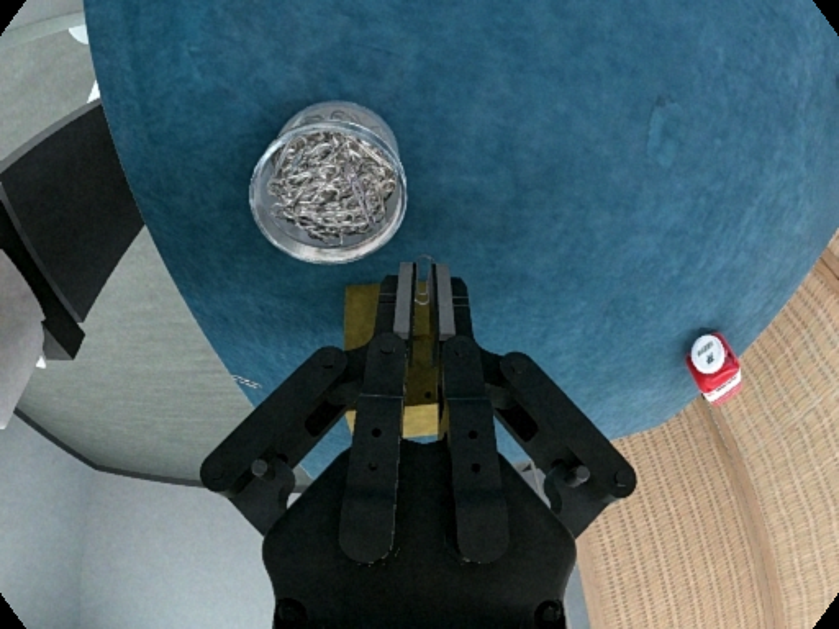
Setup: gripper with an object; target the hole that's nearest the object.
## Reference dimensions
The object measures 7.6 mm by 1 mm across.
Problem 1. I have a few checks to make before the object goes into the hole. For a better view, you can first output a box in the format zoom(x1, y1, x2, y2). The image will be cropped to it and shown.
zoom(320, 200, 490, 370)
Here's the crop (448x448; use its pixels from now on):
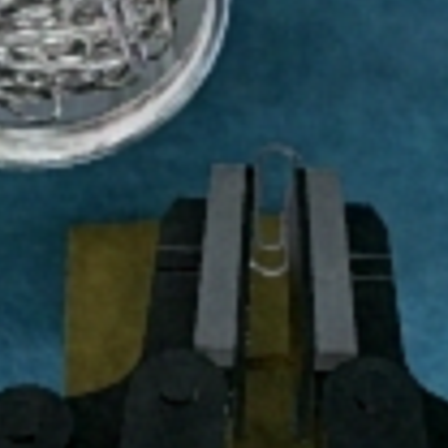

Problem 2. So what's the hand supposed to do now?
Twist the object 16 degrees counterclockwise, as seen from its rear end. Then guide it straight in.

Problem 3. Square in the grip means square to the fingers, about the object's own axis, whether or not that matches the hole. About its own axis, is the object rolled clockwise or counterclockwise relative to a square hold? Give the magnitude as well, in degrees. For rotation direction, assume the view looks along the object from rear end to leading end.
Can't tell exactly from this view: somewhere between 17 degrees clockwise and 16 degrees counterclockwise. I'd look again from closer, or from another side.
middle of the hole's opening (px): (262, 362)
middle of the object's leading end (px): (267, 273)
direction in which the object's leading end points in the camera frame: [-0.04, 0.65, 0.76]
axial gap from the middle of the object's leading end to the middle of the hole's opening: 24.7 mm
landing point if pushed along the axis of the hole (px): (261, 361)
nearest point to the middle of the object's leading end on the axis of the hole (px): (268, 274)
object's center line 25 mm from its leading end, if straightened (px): (275, 161)
